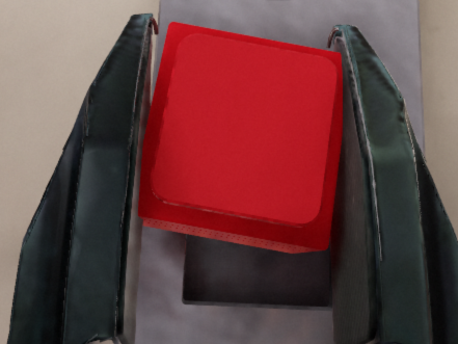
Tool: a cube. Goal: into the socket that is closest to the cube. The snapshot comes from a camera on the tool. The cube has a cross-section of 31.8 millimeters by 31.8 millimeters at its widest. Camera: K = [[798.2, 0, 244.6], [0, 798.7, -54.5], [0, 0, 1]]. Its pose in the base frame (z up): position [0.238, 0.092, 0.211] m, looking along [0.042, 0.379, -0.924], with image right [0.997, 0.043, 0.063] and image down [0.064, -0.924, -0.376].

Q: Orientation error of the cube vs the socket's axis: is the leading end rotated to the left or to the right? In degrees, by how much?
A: Left, 1°

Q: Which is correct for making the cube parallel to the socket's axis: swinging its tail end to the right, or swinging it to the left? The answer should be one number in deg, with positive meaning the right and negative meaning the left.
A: -1

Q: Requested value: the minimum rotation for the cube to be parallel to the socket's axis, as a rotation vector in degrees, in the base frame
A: [0, -1, 0]

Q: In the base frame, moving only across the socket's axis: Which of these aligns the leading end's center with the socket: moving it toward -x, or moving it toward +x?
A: +x

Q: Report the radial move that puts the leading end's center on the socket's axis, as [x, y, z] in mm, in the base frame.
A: [8.3, -11.2, 0.0]

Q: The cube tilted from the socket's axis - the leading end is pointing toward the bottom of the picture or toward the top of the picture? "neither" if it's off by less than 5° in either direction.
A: neither

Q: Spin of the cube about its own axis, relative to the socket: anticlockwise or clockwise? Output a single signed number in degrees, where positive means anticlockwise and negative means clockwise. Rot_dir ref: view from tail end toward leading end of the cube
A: -7

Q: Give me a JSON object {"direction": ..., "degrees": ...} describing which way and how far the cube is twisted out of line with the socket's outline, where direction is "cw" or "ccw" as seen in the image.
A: {"direction": "cw", "degrees": 7}

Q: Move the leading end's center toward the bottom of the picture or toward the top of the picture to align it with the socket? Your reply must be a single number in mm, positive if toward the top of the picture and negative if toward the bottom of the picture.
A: -11.6

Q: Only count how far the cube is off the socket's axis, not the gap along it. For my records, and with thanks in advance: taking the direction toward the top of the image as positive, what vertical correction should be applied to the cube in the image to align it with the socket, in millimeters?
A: -11.6 mm

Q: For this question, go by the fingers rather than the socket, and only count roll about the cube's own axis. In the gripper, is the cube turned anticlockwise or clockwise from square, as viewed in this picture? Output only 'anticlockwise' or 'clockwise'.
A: clockwise

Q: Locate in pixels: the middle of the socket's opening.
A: [267, 219]

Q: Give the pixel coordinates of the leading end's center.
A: [231, 159]

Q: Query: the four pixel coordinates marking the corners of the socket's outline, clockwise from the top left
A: [192, 133], [346, 142], [347, 311], [181, 304]

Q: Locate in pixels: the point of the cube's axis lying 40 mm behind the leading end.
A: [246, 128]

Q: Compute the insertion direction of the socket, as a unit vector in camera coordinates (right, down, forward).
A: [-0.06, 0.38, 0.92]

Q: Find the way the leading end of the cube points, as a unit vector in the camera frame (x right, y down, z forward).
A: [-0.07, 0.37, 0.93]

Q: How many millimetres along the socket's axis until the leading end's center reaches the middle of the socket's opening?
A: Can't tell exactly from nearly end-on: roughly 0 to 11 mm. A side view would settle it.

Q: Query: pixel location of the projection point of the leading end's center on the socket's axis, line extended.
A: [269, 218]

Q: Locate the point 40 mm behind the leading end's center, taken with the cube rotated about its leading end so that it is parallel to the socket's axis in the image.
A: [243, 126]

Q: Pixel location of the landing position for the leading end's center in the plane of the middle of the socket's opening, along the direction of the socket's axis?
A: [230, 162]
